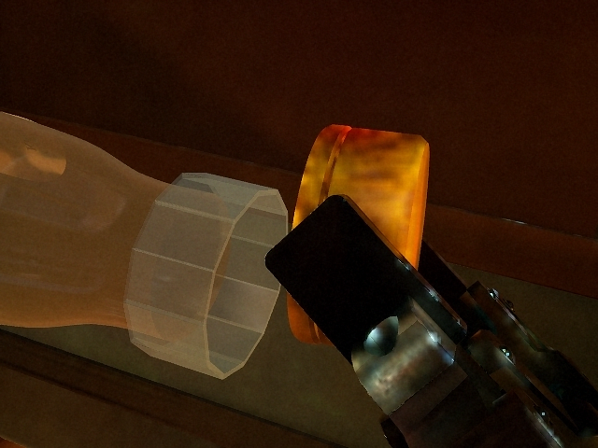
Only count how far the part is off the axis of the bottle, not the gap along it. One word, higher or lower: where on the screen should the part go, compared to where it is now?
lower

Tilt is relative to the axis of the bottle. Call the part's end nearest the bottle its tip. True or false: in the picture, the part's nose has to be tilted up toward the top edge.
True

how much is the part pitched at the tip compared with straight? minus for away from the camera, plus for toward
+5°
